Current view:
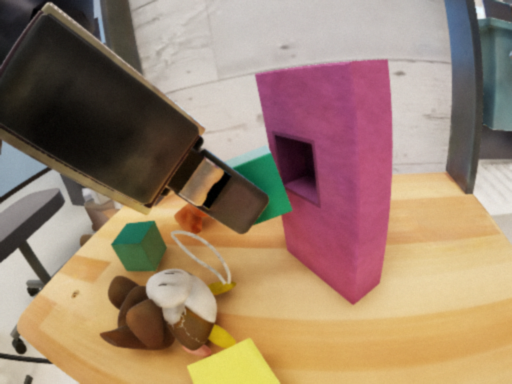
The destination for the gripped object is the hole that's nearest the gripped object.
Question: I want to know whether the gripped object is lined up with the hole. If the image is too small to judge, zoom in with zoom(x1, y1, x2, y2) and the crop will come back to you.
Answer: zoom(230, 110, 360, 240)
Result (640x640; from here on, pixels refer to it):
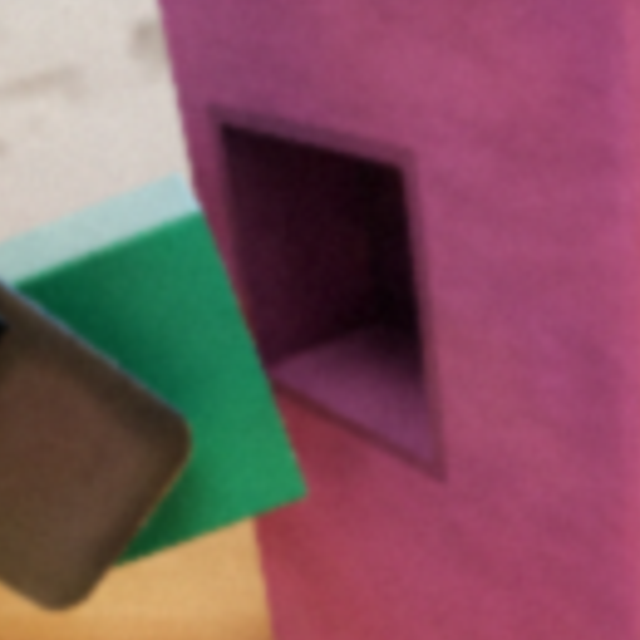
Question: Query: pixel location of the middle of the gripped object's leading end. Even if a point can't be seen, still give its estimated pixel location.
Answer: x=240, y=320
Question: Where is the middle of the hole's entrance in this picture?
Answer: x=322, y=283
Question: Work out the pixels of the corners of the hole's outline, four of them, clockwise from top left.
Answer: x=219, y=122, x=402, y=167, x=433, y=462, x=262, y=372
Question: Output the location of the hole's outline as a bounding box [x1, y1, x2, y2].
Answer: [219, 122, 433, 462]
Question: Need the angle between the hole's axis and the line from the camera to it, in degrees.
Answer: 59°
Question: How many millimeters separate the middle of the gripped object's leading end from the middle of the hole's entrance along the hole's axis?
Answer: 8.9 mm
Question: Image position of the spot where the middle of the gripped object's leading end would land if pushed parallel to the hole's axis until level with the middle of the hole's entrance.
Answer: x=310, y=291
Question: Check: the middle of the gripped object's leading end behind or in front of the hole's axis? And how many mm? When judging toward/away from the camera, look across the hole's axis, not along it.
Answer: behind, 2.9 mm
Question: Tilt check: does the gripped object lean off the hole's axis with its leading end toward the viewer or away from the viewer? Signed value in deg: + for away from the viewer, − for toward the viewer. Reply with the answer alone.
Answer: -26
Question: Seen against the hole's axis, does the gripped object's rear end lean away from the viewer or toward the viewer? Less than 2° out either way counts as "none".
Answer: away
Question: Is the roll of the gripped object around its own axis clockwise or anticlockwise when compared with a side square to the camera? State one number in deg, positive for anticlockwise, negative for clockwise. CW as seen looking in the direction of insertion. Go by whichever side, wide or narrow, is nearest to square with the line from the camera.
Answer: -15
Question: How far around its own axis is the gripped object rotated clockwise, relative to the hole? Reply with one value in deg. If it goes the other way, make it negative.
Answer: -11
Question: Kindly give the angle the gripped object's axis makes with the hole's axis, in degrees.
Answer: 26°
